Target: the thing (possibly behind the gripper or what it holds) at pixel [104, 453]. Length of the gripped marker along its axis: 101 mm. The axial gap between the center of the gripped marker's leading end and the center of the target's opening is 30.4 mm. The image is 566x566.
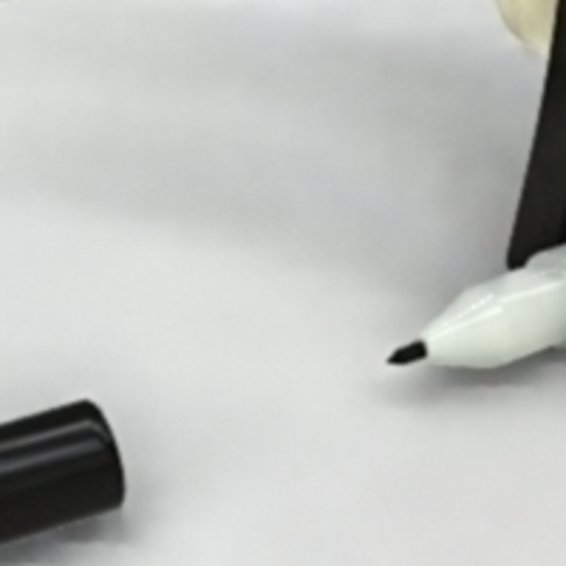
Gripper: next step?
It's lined up and straight, so push it straight in.

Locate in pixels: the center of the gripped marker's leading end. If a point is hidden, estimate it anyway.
(384, 362)

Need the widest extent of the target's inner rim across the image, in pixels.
98 px

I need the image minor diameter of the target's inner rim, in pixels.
26 px

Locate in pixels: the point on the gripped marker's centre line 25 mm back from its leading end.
(548, 302)

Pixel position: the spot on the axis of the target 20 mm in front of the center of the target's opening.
(297, 390)

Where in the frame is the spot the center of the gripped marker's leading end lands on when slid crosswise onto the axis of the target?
(383, 361)

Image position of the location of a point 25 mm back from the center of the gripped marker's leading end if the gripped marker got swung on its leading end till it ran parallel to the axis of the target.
(549, 304)

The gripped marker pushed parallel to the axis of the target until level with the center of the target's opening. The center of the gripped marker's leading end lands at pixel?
(104, 455)
